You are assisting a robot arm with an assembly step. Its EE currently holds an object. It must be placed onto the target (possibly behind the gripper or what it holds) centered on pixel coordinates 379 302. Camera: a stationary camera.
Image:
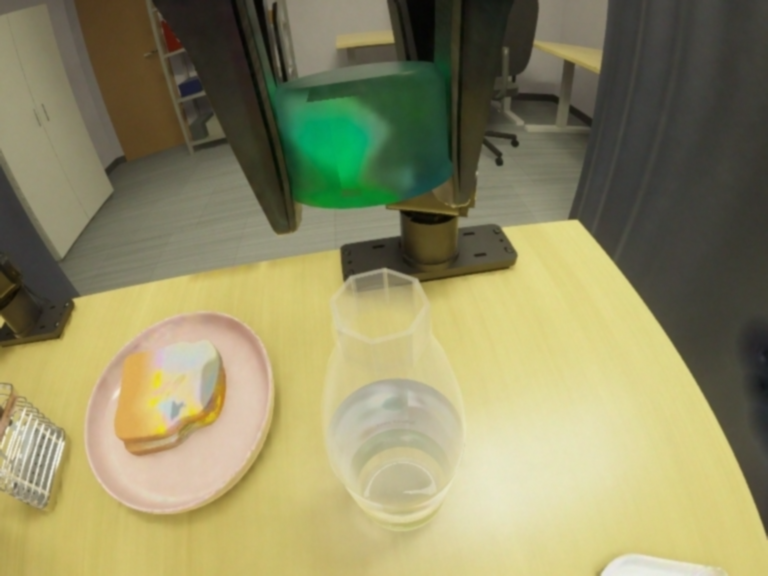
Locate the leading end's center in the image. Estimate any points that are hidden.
[369, 168]
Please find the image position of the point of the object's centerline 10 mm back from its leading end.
[361, 118]
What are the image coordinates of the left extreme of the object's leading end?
[286, 183]
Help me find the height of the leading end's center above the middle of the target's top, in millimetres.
34.6
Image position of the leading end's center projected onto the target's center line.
[364, 174]
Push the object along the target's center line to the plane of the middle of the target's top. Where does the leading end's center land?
[382, 295]
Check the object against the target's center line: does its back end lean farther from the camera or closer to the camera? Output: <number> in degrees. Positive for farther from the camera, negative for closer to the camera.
+6
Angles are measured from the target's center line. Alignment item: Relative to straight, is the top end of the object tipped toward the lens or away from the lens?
The top end is tipped 6° away from the lens.
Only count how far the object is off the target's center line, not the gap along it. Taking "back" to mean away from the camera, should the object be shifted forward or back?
forward
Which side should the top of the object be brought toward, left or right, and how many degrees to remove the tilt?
Right, 2°
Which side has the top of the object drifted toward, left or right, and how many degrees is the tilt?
Left, 2°
